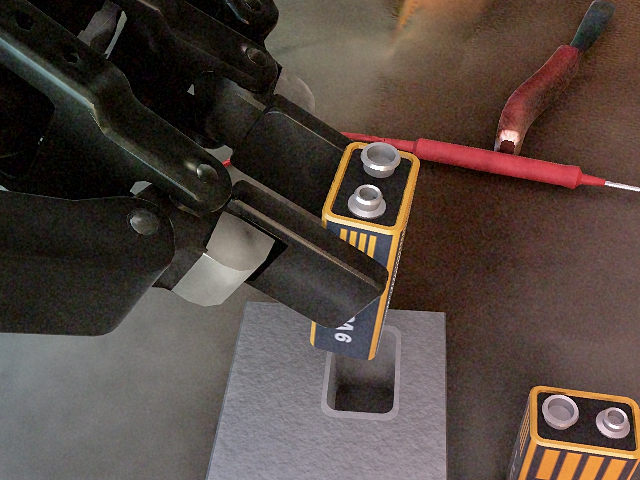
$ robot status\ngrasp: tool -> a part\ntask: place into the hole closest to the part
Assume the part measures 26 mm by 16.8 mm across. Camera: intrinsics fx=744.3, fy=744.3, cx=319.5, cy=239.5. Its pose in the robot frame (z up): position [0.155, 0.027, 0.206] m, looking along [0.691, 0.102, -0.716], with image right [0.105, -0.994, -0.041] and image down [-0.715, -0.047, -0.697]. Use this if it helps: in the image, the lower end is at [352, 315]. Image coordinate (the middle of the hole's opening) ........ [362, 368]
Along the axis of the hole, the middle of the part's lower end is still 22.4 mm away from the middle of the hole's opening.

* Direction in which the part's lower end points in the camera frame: [-0.07, 0.69, 0.72]
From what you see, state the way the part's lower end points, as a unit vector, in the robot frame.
[0.00, 0.11, -0.99]
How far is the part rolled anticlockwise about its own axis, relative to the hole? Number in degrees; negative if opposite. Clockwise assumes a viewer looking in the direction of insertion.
-8.6
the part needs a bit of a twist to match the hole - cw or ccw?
ccw
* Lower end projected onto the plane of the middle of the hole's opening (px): [353, 366]
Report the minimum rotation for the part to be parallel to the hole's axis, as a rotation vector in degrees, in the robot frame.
[-6, 0, 0]
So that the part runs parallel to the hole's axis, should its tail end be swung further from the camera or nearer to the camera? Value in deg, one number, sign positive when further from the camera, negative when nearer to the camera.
0.7
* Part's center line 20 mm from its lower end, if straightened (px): [351, 261]
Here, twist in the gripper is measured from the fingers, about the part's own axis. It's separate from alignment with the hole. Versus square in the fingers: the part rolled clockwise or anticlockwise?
Clockwise
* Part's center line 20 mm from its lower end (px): [360, 262]
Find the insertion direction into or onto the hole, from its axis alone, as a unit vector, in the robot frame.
[0.00, 0.00, -1.00]
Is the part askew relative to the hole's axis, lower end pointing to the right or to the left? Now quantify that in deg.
6.2° left
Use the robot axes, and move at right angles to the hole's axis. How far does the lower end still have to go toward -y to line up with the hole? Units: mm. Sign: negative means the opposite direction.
2.7
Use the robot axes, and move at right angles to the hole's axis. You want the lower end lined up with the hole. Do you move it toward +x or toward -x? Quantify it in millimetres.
0.7 mm -x
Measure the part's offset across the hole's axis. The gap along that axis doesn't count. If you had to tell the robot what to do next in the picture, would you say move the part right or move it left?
I'd say move it right.
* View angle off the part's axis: 38.2°
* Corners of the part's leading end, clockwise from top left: [332, 270], [394, 285], [374, 364], [306, 347]
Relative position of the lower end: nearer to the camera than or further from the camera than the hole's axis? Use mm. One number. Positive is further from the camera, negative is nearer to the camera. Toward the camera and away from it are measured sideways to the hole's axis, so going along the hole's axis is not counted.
0.9
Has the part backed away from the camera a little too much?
Yes
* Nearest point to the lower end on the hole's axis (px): [362, 318]
